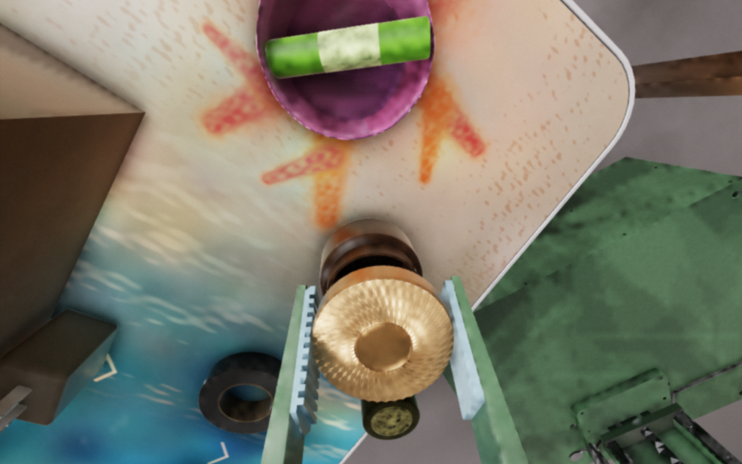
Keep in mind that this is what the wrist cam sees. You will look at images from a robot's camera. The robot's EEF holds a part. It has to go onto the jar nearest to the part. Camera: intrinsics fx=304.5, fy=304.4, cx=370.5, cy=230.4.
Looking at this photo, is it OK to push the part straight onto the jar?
No. Swing the part's rear end 3° right and 7° farther from the camera, pivoting on its leading end. Then push it straight on.
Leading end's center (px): (381,326)
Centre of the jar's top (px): (374,296)
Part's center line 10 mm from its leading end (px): (382,341)
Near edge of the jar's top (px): (366,253)
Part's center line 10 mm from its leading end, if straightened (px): (384,343)
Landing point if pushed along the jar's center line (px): (375,295)
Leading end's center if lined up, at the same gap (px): (380,326)
